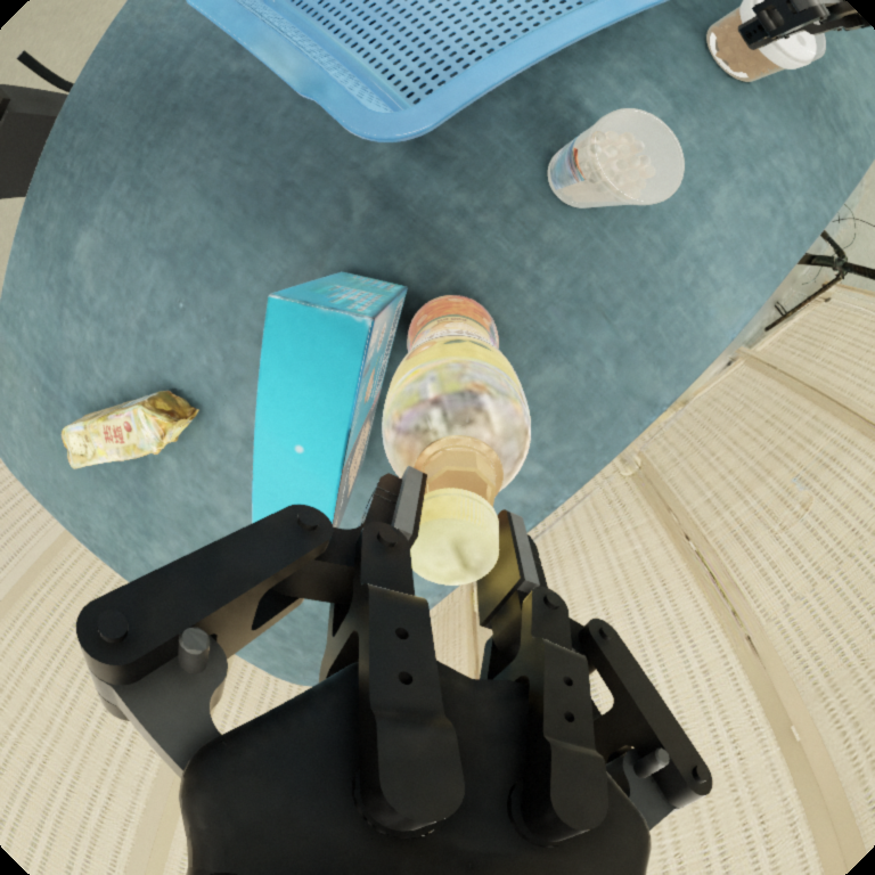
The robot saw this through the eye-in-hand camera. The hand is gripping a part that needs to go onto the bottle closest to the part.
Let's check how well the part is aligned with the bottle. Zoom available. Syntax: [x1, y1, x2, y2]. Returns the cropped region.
[360, 420, 550, 610]
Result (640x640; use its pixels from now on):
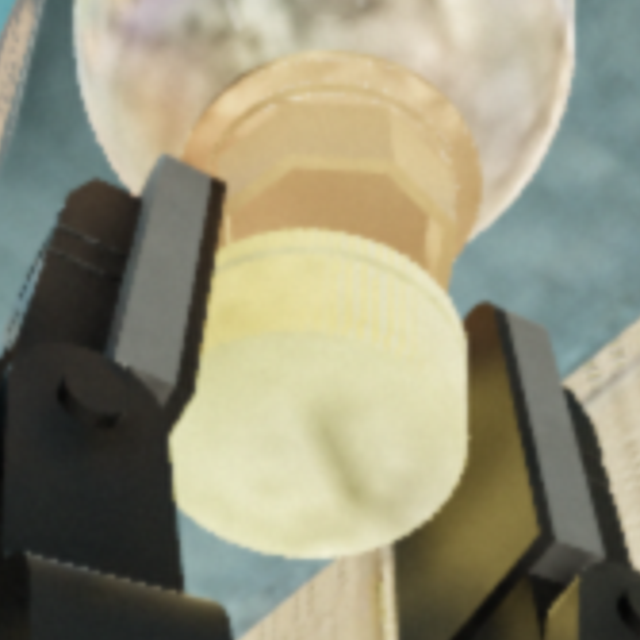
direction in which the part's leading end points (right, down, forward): [0.09, -0.46, 0.88]
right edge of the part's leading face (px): (466, 359)
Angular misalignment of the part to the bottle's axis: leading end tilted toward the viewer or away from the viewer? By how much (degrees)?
1 degree toward
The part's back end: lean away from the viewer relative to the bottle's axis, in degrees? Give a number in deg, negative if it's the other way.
1
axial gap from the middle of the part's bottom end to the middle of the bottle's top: 3 mm
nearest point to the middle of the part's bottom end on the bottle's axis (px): (332, 280)
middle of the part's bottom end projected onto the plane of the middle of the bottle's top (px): (311, 335)
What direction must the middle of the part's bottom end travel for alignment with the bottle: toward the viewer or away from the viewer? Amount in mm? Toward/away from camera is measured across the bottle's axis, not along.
9 mm toward
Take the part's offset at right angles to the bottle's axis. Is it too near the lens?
No
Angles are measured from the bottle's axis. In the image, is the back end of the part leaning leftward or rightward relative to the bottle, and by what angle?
Leftward, 3°
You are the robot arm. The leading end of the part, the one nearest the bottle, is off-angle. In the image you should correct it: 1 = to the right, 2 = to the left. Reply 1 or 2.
2
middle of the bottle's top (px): (331, 260)
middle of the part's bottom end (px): (311, 355)
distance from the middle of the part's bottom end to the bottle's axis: 9 mm
